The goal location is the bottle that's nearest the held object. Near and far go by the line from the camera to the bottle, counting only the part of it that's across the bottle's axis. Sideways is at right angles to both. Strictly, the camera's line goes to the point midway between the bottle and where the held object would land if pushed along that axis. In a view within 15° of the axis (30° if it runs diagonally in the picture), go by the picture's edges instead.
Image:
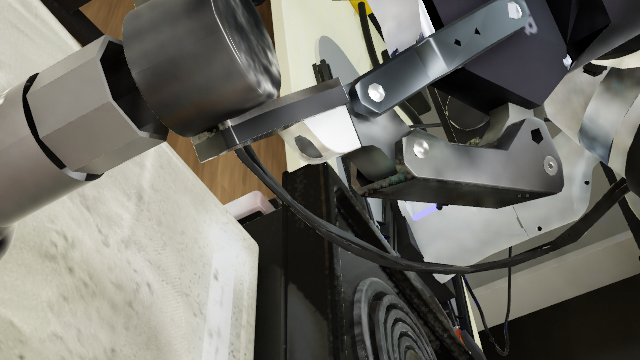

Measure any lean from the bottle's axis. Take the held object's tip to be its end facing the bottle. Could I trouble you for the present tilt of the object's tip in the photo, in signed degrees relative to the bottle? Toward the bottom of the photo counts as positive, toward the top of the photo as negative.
-3°

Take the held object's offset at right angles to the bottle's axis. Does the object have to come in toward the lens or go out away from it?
in
